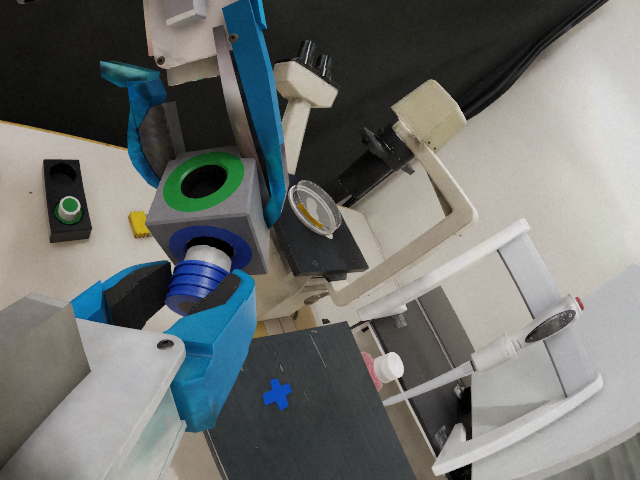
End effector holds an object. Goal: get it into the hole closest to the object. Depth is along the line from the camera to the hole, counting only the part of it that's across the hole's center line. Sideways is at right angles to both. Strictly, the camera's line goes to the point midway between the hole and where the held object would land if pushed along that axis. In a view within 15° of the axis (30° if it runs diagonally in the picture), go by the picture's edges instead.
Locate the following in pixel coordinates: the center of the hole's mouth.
[209, 252]
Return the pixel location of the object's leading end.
[209, 257]
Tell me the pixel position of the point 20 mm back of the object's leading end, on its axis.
[202, 283]
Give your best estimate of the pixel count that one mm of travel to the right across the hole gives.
1.5
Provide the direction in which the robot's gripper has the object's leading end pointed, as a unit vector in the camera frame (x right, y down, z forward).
[0.02, -0.80, 0.60]
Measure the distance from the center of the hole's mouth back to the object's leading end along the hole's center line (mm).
2 mm
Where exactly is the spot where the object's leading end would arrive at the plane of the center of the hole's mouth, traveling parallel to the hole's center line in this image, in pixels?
[209, 255]
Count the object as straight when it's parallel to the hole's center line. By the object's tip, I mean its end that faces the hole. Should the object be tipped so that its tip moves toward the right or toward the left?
Its tip should move toward the left.
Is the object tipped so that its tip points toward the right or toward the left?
Its tip points toward the right.
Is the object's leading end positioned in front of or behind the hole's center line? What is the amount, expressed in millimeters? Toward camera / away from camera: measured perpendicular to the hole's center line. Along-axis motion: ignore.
Behind, 4 mm
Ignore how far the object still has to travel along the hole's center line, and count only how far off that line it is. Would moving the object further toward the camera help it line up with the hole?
Yes
